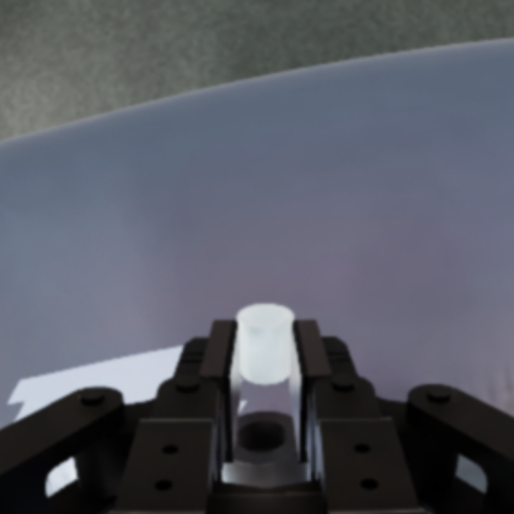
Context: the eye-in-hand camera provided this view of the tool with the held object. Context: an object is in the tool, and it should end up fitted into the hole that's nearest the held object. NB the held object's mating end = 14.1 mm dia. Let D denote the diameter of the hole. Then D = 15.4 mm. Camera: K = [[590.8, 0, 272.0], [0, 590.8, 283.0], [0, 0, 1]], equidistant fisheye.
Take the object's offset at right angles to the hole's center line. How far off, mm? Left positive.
-2.7 mm
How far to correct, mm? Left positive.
2.7 mm
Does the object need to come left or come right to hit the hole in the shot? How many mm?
Left, 2.7 mm
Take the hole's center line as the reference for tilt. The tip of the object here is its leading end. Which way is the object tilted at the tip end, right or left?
Left
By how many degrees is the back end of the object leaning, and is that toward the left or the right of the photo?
4°, toward the right.
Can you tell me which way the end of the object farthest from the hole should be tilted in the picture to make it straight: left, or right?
Left
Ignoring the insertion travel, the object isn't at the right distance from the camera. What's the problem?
It's too close to the camera.
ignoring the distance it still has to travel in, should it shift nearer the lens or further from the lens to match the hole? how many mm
further from the lens, 3.7 mm
